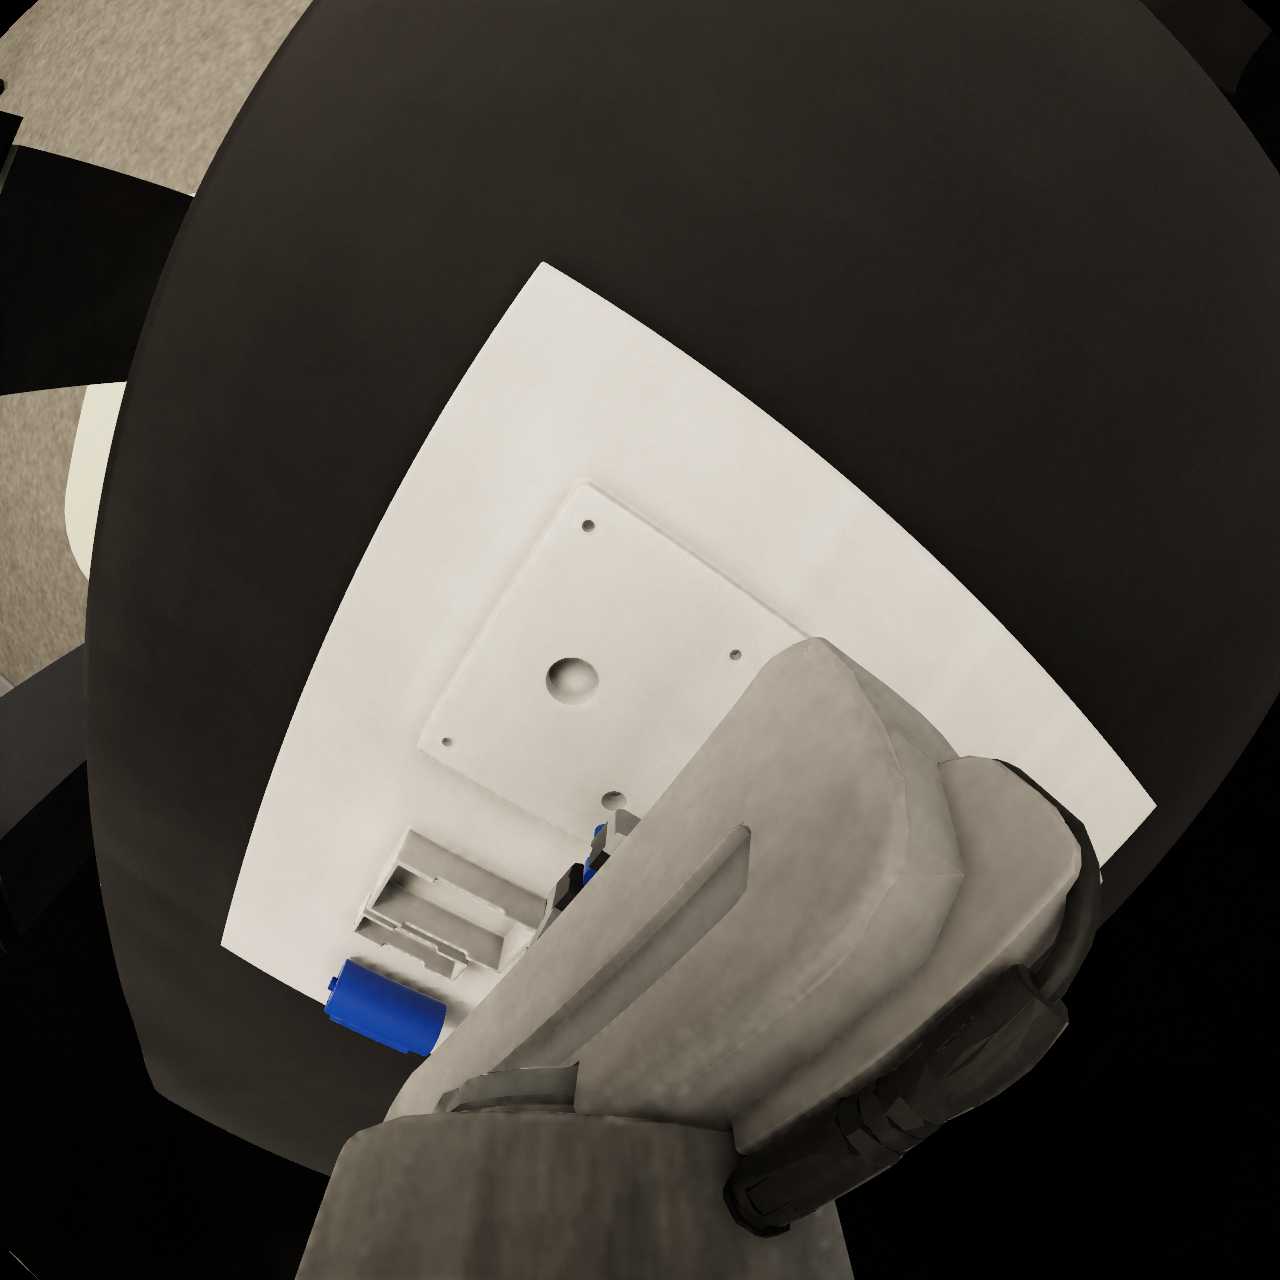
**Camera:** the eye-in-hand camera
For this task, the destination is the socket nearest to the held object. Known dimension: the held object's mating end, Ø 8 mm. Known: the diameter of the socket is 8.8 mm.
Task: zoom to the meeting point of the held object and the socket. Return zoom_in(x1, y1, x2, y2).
zoom_in(550, 750, 650, 850)
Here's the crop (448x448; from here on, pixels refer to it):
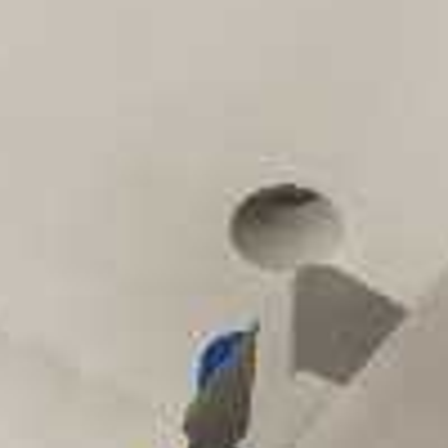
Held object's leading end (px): (250, 371)
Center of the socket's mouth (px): (287, 231)
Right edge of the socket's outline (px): (343, 233)
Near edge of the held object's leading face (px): (251, 328)
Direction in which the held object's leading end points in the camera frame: [-0.02, -0.26, 0.97]
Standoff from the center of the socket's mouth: 9.3 mm
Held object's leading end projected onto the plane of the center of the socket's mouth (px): (253, 298)
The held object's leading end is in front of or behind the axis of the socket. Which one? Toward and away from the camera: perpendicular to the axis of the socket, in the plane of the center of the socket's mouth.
Behind
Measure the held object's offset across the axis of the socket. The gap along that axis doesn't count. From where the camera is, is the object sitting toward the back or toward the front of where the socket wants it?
back
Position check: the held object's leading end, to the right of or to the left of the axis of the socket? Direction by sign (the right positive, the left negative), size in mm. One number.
-2.5
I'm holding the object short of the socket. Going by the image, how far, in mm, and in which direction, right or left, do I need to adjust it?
2.5 mm, right
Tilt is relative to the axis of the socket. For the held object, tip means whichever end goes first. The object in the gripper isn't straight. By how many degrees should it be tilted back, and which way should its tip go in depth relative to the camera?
7°, tip toward the camera
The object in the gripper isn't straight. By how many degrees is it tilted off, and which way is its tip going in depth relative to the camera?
7°, tip away from the camera
